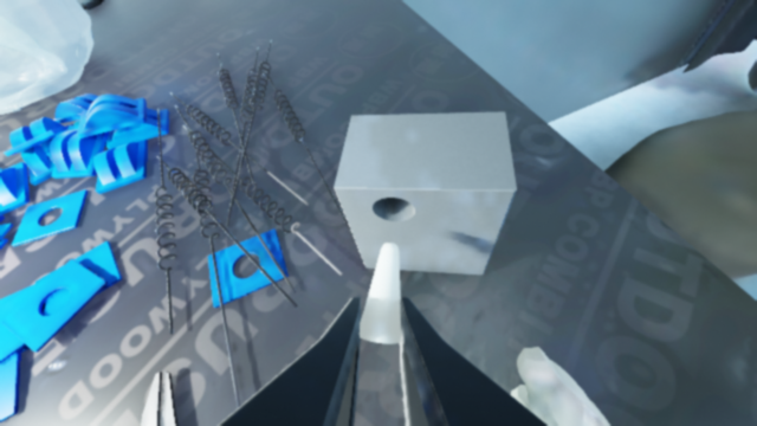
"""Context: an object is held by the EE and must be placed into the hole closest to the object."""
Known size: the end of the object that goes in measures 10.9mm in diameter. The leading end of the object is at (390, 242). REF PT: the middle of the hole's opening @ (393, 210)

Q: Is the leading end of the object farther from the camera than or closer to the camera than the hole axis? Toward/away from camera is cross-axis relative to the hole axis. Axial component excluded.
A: farther
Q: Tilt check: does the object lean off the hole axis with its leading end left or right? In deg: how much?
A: 1° right
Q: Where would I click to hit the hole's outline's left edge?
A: (372, 207)
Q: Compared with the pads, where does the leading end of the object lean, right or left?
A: right
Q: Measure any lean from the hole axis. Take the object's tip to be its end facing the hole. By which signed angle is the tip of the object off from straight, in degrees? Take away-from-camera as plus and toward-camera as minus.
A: -22°
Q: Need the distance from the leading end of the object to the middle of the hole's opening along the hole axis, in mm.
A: 12.7
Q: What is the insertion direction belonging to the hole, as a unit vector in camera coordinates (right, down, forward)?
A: [0.12, -0.84, 0.54]
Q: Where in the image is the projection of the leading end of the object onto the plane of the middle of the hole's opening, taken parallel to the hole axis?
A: (394, 213)
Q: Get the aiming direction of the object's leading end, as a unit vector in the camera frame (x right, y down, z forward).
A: [0.13, -0.98, 0.18]
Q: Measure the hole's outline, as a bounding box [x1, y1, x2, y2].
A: [372, 197, 415, 221]
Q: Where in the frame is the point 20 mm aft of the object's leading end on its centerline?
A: (384, 298)
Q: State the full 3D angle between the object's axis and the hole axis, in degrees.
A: 22
